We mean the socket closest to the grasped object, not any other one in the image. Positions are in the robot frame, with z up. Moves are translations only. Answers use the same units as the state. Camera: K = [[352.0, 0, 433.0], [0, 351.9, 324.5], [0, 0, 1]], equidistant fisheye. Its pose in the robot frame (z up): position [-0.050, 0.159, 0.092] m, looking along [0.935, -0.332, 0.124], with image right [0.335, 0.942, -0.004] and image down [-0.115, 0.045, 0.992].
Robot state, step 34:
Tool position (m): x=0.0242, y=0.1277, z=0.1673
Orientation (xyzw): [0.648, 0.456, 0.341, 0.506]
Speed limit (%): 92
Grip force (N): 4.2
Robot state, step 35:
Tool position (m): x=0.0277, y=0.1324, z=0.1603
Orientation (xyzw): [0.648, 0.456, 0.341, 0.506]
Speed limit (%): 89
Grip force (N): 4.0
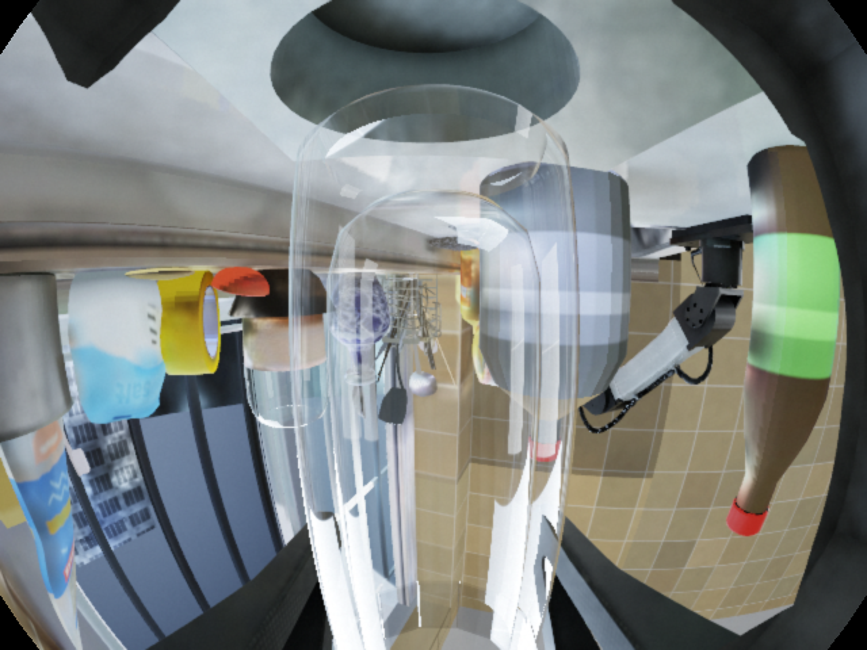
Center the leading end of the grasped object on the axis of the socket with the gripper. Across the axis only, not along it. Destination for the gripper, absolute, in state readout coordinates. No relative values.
x=0.0169, y=0.1346, z=0.1603
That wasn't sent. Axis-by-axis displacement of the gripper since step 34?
x=0.0035, y=0.0047, z=-0.0070
